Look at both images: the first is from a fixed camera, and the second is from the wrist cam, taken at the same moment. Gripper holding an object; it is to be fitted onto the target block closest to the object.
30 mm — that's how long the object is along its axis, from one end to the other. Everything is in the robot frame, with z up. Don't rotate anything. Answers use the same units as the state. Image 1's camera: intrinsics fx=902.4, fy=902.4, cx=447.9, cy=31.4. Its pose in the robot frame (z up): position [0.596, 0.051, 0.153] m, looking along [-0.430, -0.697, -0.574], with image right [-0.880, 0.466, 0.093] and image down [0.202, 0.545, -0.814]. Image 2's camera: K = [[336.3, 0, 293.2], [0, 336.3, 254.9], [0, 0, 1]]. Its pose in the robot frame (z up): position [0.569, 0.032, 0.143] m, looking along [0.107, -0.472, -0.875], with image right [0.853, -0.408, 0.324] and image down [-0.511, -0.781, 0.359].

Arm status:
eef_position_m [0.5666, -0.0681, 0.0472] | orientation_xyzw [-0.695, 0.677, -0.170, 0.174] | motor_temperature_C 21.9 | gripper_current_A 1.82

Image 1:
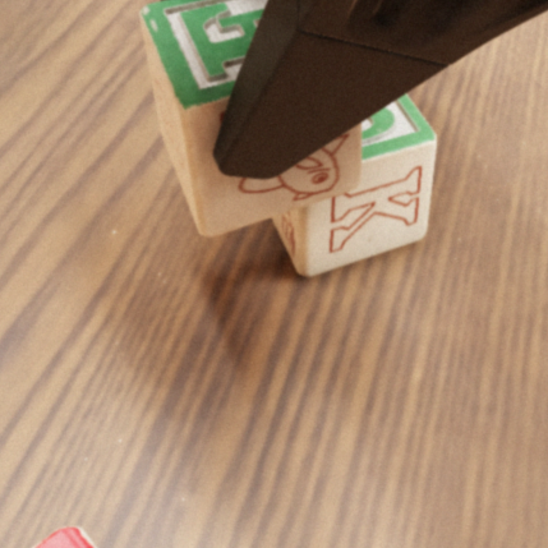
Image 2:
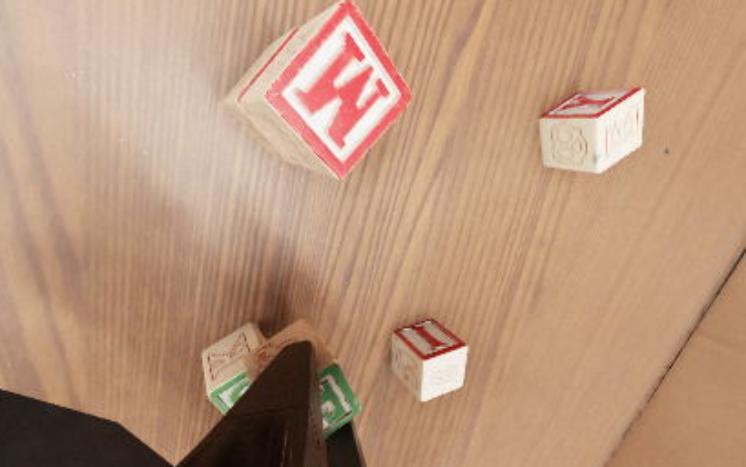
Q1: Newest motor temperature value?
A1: 21.9 C

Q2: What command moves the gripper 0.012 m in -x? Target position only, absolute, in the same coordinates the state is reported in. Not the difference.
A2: [0.5546, -0.0681, 0.0472]

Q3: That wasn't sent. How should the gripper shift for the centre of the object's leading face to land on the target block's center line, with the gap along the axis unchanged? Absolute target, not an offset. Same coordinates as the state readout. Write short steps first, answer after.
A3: Now at [0.5666, -0.0681, 0.0472]
Move by [-0.0211, -0.0095, 0.0000]
x: 0.5666 - 0.0211 = 0.5455
y: -0.0681 - 0.0095 = -0.0776
z: 0.0472 + 0.0000 = 0.0472
Answer: [0.5455, -0.0776, 0.0472]
